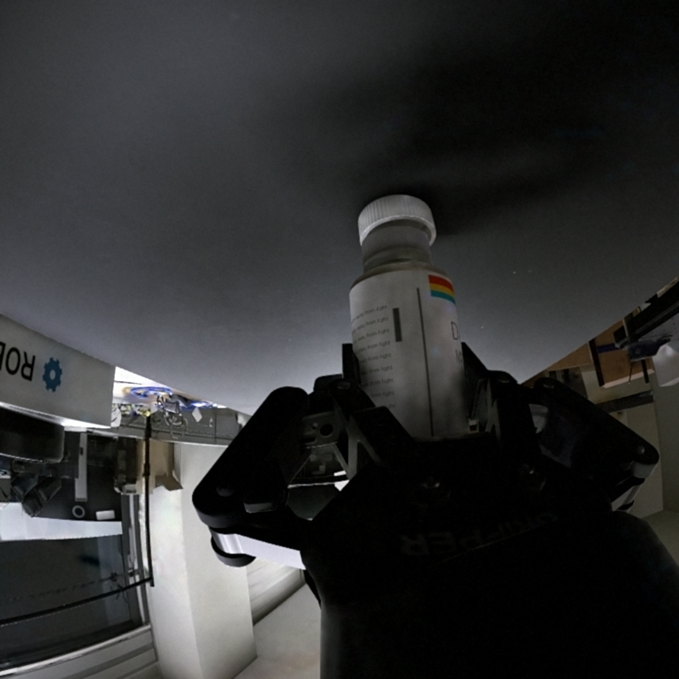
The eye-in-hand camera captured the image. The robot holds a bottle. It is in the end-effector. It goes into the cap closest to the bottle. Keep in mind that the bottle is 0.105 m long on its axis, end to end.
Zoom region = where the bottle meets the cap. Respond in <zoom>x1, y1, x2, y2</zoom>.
<zoom>220, 150, 570, 500</zoom>
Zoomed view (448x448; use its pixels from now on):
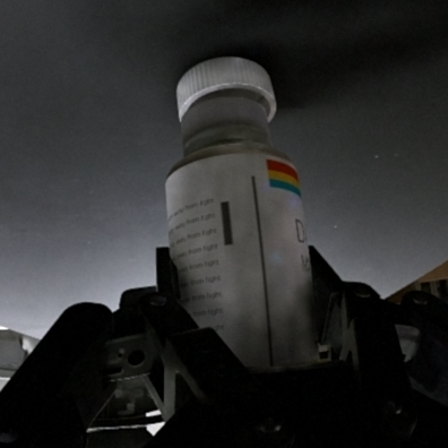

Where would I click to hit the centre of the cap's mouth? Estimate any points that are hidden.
(228, 114)

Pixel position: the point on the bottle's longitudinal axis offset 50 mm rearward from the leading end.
(237, 240)

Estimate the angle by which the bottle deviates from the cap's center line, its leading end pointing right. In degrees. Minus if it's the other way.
1

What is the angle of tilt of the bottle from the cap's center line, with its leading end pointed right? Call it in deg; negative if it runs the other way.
1

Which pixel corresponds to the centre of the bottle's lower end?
(223, 120)

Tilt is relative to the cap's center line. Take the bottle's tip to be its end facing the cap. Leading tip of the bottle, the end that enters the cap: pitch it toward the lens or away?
Away

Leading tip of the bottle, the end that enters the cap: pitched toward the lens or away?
Toward the lens

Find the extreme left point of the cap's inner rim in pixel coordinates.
(185, 120)

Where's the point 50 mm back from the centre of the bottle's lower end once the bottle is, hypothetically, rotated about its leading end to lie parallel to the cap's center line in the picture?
(240, 237)

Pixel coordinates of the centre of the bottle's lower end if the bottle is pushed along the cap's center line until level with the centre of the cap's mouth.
(223, 114)

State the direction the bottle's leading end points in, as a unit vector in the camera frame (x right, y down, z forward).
[-0.05, -0.97, 0.25]

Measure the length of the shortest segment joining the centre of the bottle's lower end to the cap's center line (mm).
2.1 mm

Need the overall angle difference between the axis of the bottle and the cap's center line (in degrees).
5 degrees
